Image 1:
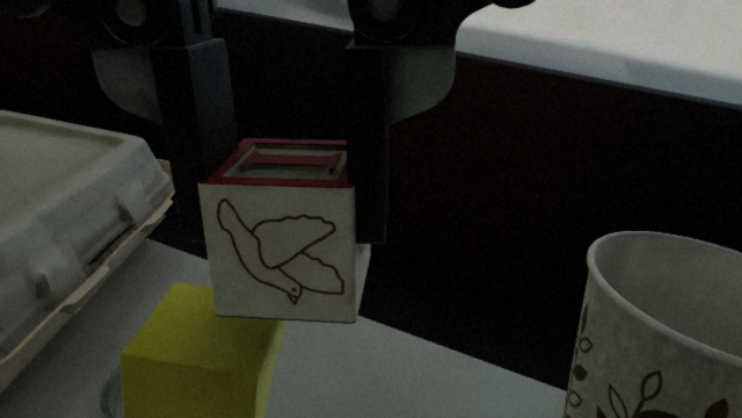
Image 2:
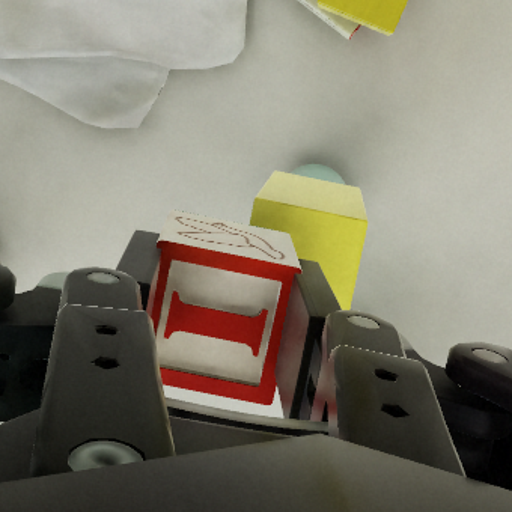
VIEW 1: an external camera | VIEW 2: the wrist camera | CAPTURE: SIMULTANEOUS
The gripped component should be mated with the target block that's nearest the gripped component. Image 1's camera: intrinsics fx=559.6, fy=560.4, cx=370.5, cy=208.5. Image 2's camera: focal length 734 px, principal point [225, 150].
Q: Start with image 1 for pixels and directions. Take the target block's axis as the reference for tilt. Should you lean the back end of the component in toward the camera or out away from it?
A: toward
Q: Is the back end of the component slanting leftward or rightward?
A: It slants leftward.
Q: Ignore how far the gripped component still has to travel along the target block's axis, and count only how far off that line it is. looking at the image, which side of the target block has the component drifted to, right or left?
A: right
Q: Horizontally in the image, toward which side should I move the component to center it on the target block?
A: The left.
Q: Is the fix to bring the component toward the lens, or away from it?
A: Toward the lens, 1 mm.
